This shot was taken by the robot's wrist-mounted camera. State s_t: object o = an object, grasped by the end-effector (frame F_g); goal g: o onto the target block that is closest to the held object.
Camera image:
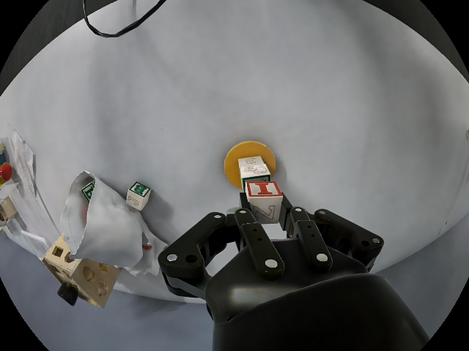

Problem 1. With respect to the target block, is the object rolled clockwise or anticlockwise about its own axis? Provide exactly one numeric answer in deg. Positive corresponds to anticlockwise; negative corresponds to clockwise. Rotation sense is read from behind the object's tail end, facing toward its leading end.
-8
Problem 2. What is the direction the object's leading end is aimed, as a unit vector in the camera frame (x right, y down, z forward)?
[-0.02, -0.41, 0.91]
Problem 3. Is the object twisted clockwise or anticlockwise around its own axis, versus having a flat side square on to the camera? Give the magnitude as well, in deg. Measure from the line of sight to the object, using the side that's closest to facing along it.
18 deg clockwise
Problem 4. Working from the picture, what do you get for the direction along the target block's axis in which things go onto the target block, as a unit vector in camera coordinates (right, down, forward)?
[-0.02, -0.41, 0.91]
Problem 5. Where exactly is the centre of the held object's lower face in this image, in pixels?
(259, 194)
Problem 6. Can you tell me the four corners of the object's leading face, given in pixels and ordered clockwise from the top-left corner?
(245, 180), (275, 180), (272, 206), (244, 206)
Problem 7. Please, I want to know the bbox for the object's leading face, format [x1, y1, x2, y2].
[244, 180, 275, 206]
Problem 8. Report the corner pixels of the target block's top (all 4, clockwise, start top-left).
(241, 177), (270, 173), (272, 198), (244, 202)
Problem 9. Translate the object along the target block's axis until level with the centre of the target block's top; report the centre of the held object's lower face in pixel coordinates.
(258, 190)
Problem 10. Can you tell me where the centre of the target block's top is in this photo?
(257, 188)
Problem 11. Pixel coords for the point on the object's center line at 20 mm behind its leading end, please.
(262, 205)
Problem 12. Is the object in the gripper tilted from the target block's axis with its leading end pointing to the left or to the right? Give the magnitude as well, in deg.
0 deg
